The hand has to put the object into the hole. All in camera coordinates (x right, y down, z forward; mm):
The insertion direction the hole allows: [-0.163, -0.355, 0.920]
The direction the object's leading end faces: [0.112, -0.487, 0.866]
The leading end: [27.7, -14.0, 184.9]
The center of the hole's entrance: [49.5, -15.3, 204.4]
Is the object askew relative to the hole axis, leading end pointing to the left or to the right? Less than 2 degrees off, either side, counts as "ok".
right
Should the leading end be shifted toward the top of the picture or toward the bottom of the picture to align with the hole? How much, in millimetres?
6 mm down
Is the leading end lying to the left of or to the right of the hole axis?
left
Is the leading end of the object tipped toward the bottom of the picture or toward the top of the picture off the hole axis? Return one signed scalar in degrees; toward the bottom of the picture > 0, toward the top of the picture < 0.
-8
